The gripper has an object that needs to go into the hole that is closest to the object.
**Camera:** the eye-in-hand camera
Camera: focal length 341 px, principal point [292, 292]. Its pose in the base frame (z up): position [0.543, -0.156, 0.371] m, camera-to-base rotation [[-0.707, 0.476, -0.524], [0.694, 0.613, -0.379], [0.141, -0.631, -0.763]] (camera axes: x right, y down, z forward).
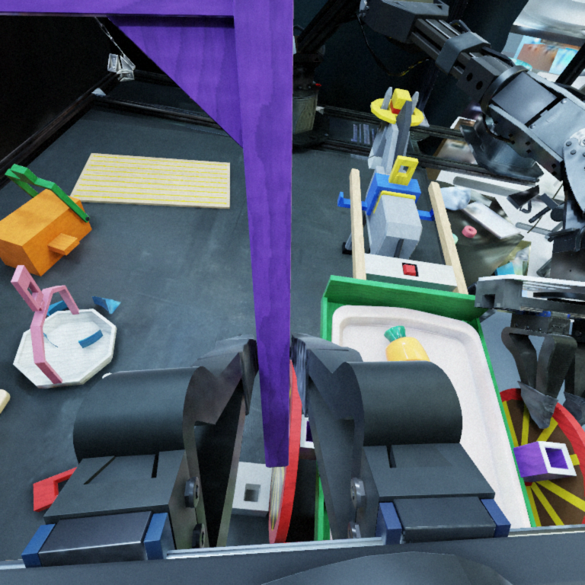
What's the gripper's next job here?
Tilt the object's upper end 7° to the right and 14° toward the bottom of the picture, pivoting on its lower end. Turn it 6° clockwise, as seen from its upper end. Shift the object 7 mm to the left and 6 mm toward the top of the picture. Then push it straight in.

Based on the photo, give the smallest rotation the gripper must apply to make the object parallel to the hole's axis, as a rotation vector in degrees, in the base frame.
[-15, 4, 0]

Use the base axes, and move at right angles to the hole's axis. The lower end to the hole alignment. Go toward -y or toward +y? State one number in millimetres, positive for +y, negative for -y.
-9

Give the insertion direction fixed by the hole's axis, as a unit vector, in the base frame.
[0.00, 0.00, -1.00]

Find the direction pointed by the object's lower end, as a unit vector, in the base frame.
[0.08, 0.26, -0.96]

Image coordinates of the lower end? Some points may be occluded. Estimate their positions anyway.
[277, 458]

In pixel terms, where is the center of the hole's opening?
[252, 492]

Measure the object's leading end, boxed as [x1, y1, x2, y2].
[267, 449, 286, 468]

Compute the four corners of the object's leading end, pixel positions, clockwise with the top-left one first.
[267, 450], [285, 449], [286, 467], [267, 468]

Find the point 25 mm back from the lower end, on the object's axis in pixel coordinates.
[276, 433]

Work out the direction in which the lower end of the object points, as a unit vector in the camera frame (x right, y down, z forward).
[-0.01, 0.80, 0.60]

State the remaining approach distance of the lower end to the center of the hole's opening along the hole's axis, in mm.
Can't tell exactly from nearly end-on: roughly 119 to 154 mm. A look from the side would settle it.

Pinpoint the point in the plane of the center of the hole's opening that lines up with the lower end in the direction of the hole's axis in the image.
[260, 500]

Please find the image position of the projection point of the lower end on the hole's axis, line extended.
[264, 447]
